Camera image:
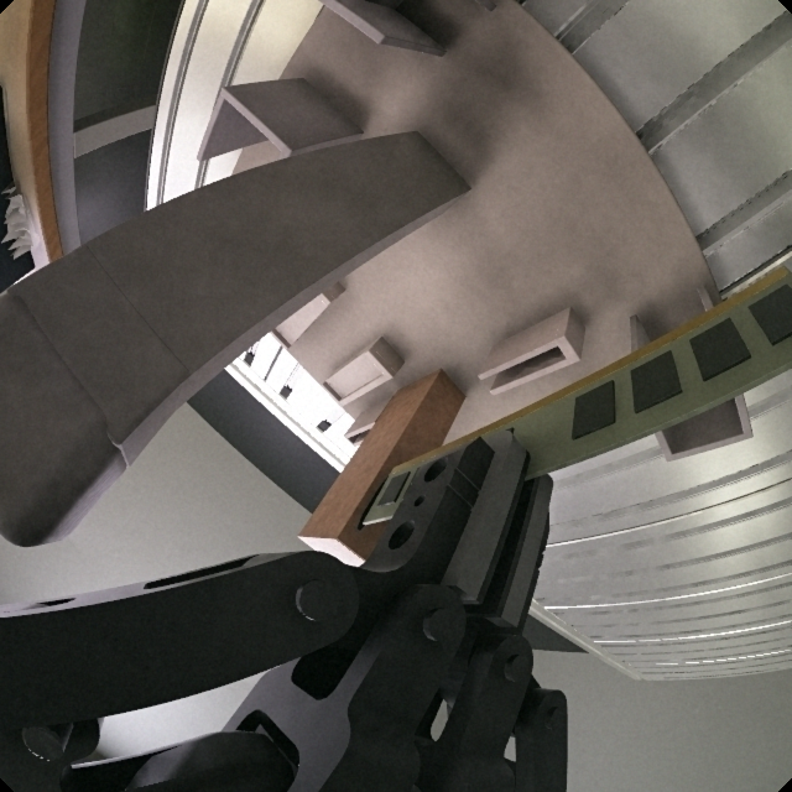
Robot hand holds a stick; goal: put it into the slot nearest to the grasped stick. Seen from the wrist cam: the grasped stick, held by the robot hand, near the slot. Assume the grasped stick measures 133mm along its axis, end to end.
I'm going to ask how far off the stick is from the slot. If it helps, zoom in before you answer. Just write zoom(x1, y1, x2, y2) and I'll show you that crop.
zoom(240, 320, 620, 700)
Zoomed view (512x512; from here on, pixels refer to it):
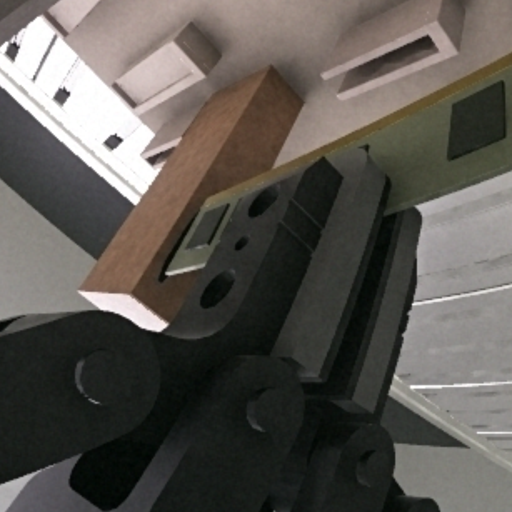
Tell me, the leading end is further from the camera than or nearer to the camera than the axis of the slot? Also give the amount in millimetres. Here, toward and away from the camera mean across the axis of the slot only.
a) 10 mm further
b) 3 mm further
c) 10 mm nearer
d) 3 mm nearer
d
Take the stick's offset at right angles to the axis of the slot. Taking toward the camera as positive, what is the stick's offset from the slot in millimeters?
3 mm
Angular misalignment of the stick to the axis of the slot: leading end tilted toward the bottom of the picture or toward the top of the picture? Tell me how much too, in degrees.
6° down
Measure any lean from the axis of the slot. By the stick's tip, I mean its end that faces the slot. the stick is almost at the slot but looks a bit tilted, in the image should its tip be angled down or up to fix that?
its tip should be angled up.
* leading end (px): (188, 235)
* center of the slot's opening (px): (182, 244)
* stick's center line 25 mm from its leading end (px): (248, 214)
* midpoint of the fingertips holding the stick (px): (339, 224)
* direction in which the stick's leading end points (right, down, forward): [-0.57, 0.39, 0.72]
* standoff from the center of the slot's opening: 8 mm
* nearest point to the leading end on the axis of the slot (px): (199, 242)
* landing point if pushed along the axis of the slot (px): (171, 238)
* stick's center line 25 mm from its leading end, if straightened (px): (251, 225)
